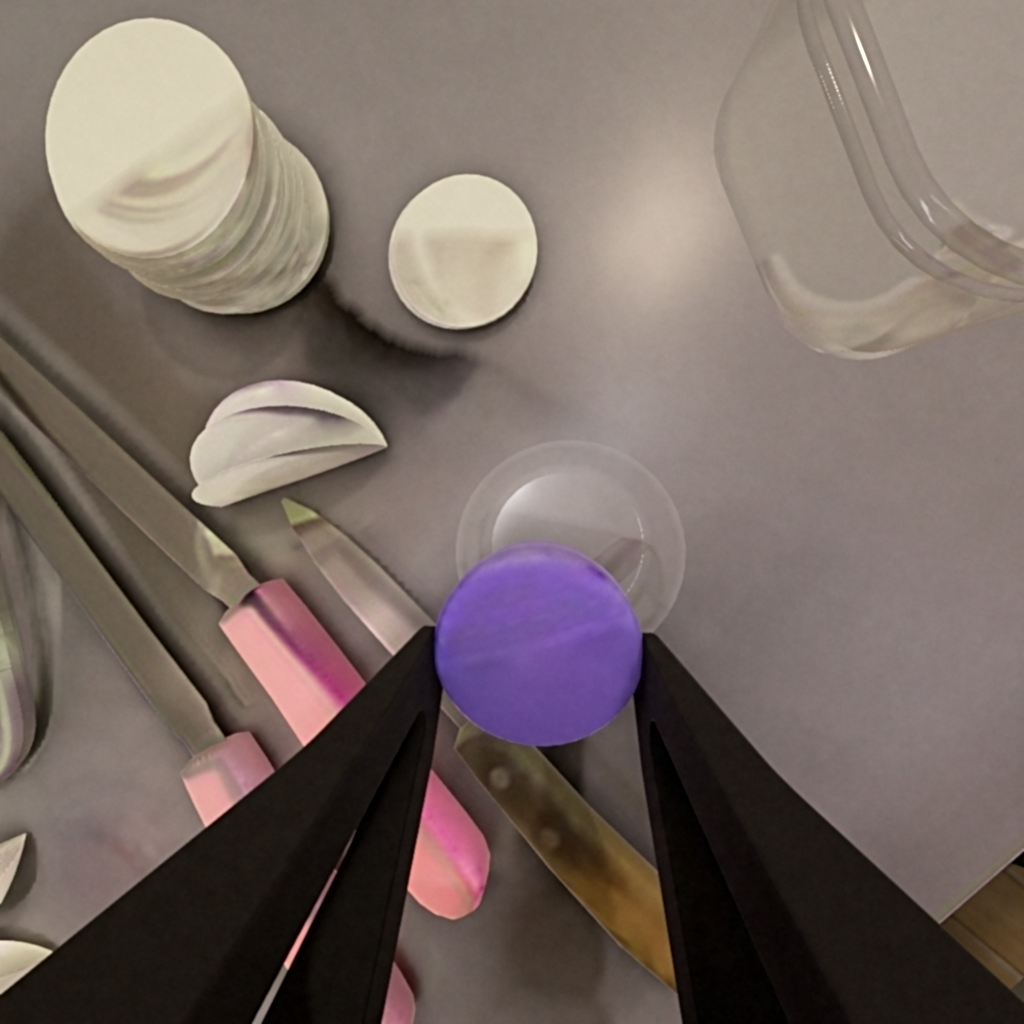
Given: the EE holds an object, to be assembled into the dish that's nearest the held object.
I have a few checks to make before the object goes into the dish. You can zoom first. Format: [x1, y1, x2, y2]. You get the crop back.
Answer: [230, 330, 720, 820]
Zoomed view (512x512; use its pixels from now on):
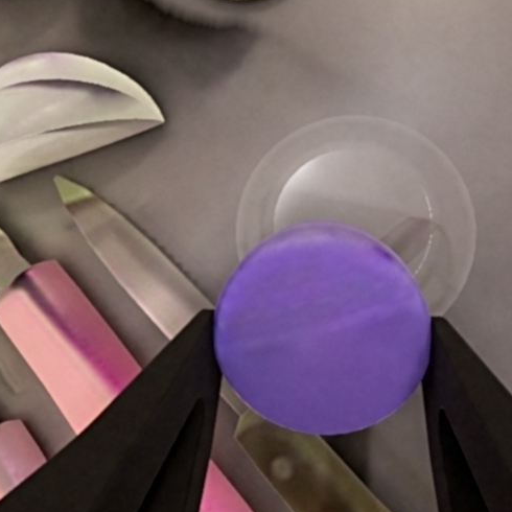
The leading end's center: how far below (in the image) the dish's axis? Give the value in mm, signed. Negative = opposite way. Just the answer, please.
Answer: 13
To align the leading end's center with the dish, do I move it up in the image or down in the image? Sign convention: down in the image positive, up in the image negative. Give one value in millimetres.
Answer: -13
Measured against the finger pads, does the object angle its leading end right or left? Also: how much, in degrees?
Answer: 0°
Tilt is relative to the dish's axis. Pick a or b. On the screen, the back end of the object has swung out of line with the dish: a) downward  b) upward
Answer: a
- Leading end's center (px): (321,299)
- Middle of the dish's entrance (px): (353,235)
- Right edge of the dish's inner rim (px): (469,237)
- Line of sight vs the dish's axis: 10°
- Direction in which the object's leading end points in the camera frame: [0.08, -0.15, 0.99]
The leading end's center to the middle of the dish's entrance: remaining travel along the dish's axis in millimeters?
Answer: Hard to tell from nearly end-on: roughly 10 to 21 mm. A look from the side would help.
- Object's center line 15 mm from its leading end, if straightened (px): (319,325)
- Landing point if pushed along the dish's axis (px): (322,283)
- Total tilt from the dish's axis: 5°
